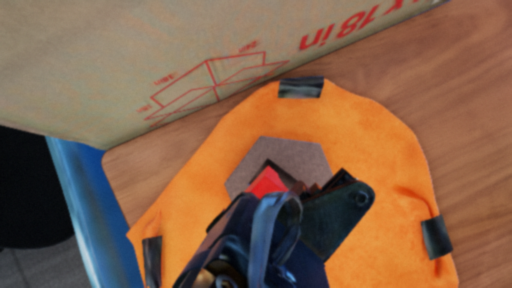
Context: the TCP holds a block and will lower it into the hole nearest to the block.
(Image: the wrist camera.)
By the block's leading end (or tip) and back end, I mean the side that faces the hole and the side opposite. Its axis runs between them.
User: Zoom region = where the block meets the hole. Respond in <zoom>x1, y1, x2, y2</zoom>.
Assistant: <zoom>220, 128, 380, 288</zoom>
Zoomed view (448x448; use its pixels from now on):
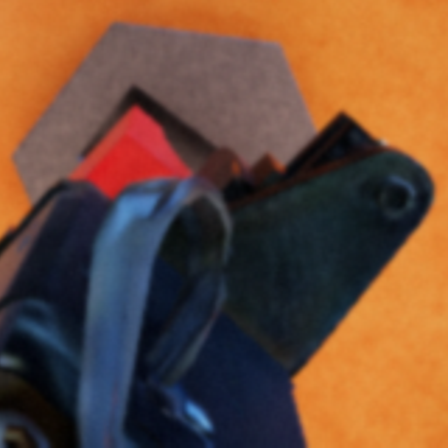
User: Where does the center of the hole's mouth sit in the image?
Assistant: [179, 177]
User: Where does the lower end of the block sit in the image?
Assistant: [179, 212]
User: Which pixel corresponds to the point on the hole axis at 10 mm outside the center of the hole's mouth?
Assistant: [184, 184]
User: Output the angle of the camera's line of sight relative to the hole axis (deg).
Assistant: 14 degrees
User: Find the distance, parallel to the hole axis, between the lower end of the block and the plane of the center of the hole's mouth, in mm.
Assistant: Can't tell exactly when looking along the axis: about 17 to 38 mm. A side view would settle it.
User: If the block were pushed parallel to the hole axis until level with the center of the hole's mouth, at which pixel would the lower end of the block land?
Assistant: [167, 191]
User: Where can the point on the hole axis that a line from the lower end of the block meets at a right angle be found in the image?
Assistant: [193, 196]
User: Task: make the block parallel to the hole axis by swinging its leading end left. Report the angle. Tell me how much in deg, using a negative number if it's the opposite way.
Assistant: 8
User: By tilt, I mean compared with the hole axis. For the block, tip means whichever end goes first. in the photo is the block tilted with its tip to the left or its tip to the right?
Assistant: right
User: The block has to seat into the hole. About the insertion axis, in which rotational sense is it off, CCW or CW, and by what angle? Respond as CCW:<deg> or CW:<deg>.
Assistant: CW:4
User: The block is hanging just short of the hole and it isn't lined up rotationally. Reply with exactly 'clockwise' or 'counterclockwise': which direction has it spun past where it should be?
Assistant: clockwise
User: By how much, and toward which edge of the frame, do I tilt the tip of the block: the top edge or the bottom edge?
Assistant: 7° toward the bottom edge
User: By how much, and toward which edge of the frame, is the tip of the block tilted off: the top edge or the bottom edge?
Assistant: 7° toward the top edge
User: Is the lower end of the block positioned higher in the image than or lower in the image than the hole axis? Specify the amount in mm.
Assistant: Lower, 4.4 mm
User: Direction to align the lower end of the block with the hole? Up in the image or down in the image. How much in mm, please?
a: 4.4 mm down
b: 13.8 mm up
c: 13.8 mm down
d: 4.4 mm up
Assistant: d
